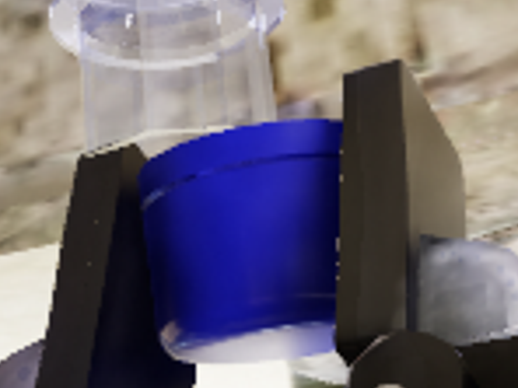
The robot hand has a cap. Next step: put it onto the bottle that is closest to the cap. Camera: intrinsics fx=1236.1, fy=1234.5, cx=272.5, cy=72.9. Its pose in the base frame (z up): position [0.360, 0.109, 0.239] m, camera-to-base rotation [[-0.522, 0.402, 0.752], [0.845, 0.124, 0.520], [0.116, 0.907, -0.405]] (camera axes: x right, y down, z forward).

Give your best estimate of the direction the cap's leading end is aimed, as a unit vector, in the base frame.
[-0.03, -0.05, -1.00]
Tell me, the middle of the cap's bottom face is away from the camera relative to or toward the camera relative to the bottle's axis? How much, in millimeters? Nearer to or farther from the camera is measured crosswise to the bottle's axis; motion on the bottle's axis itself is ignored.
Toward, 6.2 mm
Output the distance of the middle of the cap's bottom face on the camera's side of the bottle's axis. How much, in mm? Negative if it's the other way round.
6.2
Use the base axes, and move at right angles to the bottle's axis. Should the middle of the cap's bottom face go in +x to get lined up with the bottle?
Yes
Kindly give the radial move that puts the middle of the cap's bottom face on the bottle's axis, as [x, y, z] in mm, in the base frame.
[10.7, -5.6, 0.0]
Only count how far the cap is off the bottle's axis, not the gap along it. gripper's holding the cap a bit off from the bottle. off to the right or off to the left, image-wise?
to the right
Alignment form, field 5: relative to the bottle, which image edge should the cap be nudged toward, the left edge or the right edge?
Left edge
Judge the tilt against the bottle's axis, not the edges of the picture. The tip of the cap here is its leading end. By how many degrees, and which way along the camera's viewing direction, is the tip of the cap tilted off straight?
3° toward the camera
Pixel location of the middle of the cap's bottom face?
(264,163)
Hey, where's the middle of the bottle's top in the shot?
(182,164)
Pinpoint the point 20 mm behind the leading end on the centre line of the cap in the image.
(288,323)
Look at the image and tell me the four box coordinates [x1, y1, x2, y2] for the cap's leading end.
[138, 119, 390, 200]
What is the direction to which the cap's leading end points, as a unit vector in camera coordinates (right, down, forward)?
[-0.14, -0.92, 0.35]
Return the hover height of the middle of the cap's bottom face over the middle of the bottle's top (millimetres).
3.4 mm
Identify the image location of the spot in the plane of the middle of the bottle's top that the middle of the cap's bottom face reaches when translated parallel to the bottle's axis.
(261,138)
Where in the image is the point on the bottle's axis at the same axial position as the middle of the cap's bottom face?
(184,188)
